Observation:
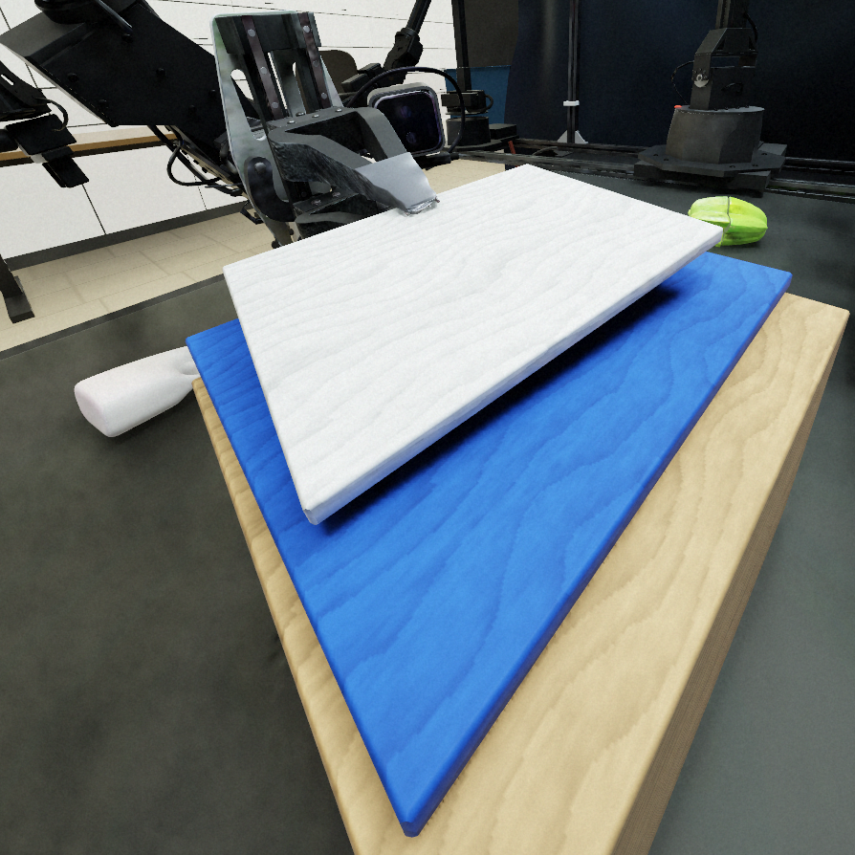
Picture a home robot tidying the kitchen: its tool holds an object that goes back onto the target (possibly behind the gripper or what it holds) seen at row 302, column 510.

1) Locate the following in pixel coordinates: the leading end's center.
[475, 261]

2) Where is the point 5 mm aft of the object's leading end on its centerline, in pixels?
[473, 249]

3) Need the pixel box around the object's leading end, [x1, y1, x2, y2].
[228, 174, 721, 531]

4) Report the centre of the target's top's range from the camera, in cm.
13.9 cm

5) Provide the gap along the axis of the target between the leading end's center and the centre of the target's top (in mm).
14.7 mm

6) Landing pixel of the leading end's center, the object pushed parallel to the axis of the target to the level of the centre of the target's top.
[478, 299]

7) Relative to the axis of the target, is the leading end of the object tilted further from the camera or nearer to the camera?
further

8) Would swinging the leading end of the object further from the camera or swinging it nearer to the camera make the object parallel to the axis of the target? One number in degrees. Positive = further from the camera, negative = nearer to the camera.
-7

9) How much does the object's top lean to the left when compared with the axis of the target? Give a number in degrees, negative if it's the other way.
+1

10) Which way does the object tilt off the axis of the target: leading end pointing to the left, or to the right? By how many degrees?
right, 1°

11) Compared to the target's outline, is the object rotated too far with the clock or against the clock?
with

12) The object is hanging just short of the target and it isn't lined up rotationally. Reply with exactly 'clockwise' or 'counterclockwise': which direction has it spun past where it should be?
clockwise

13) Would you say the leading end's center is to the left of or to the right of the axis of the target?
left

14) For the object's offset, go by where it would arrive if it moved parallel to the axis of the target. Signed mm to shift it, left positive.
-11.1 mm

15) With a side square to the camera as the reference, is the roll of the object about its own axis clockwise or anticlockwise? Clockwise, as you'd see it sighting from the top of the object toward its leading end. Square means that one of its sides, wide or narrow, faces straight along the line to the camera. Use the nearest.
anticlockwise

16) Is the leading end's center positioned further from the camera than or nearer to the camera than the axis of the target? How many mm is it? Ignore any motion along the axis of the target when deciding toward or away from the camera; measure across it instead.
further, 3.3 mm

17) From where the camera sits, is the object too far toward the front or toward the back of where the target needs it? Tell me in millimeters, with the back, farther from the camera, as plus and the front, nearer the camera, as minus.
+3.3 mm

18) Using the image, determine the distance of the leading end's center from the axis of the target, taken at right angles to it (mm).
11.6 mm
